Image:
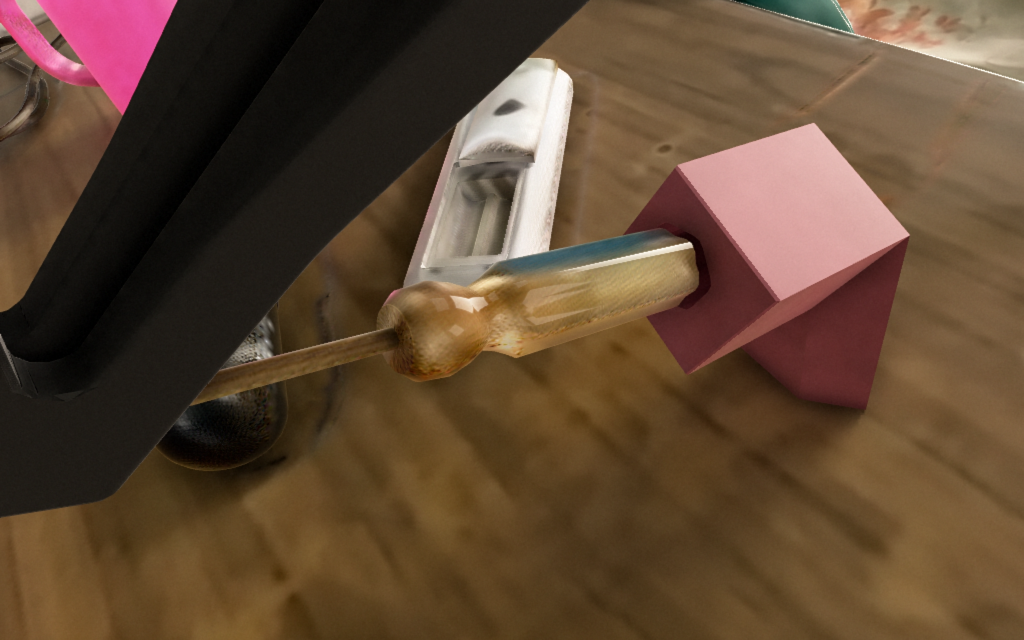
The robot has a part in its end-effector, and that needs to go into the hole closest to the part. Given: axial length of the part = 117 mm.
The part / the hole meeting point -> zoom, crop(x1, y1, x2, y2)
crop(450, 150, 790, 490)
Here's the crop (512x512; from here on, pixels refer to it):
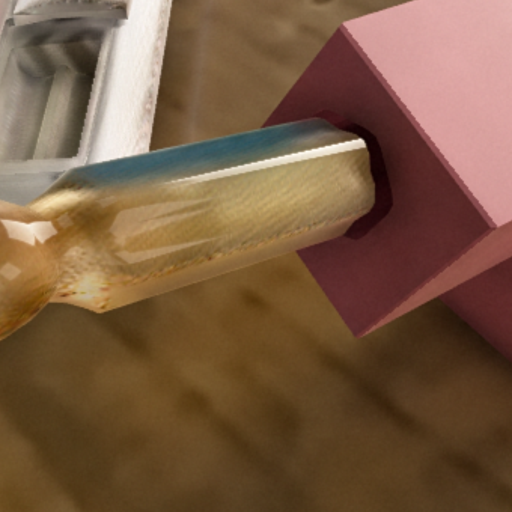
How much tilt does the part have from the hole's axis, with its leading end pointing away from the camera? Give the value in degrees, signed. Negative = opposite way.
7
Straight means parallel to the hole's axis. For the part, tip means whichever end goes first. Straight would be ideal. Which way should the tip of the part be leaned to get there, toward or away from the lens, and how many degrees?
Toward the lens, 7°
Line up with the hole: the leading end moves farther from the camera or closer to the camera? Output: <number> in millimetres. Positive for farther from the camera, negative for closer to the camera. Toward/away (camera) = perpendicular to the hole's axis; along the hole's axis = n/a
2.1
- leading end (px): [342, 173]
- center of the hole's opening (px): [339, 175]
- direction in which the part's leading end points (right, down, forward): [0.77, -0.21, 0.60]
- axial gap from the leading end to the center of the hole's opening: 1.5 mm
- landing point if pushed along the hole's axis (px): [351, 169]
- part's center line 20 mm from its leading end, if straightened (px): [212, 227]
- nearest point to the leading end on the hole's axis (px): [330, 178]
